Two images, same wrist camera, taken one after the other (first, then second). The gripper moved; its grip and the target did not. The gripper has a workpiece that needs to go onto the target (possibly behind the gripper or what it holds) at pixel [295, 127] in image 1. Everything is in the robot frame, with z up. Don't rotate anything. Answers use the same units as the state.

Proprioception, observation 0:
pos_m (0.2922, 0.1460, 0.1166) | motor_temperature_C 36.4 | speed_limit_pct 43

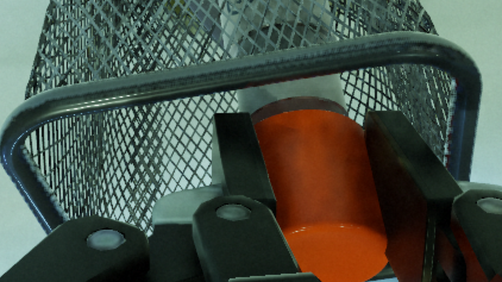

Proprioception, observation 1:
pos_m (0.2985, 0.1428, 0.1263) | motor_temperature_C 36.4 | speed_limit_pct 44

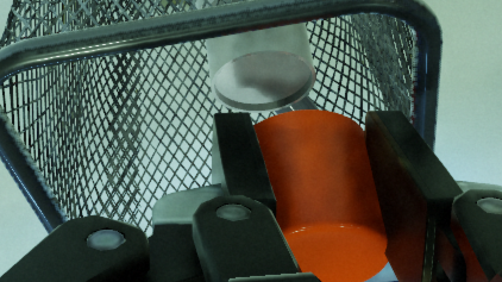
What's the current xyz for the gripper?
(0.2985, 0.1428, 0.1263)
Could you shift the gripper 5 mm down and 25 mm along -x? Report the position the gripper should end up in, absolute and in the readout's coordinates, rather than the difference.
(0.2735, 0.1428, 0.1213)
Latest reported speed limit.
44%
